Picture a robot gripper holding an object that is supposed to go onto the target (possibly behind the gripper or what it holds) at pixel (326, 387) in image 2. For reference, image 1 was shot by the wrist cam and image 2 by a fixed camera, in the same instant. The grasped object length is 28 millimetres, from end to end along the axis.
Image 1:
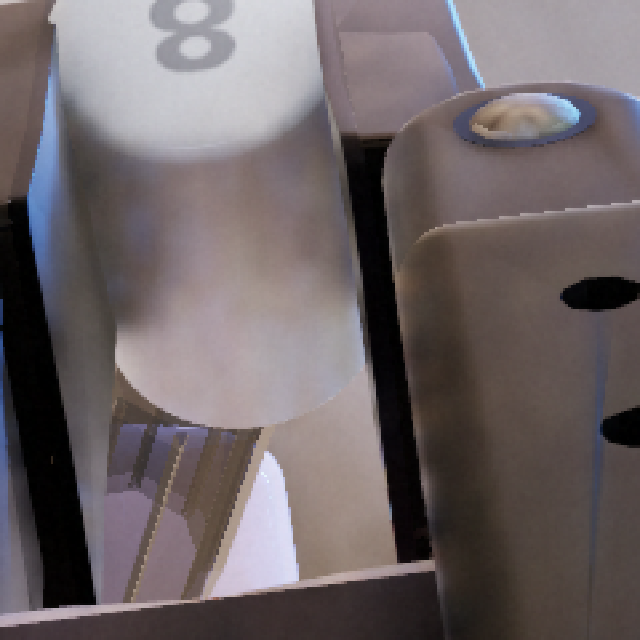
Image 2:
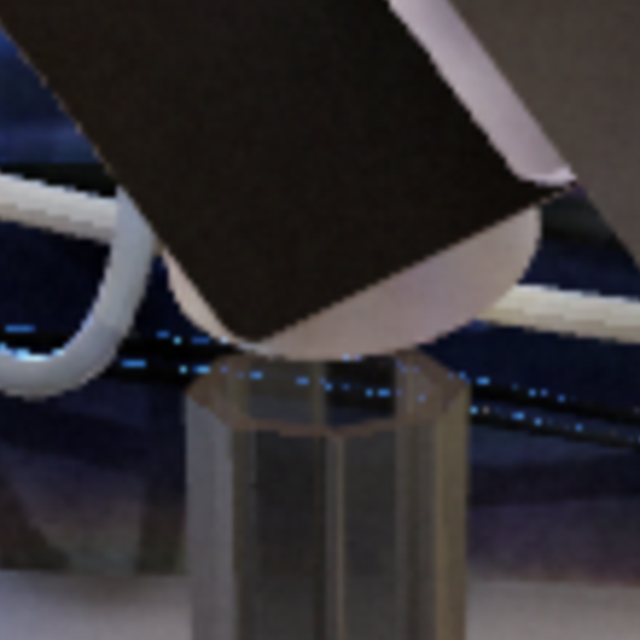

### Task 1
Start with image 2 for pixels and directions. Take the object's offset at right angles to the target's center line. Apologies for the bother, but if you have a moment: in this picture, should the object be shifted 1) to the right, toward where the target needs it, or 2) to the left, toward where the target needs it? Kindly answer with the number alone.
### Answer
2
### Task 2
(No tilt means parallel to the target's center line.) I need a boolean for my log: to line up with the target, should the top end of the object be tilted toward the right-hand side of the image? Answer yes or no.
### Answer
yes
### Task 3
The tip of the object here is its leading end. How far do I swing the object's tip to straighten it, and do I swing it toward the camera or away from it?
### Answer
15°, toward the camera
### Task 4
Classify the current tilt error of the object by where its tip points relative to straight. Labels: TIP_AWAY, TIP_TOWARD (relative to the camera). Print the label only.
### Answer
TIP_AWAY
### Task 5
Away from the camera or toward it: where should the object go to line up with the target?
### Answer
Toward it
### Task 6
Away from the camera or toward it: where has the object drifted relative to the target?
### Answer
Away from it
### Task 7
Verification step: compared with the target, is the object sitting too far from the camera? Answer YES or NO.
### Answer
YES
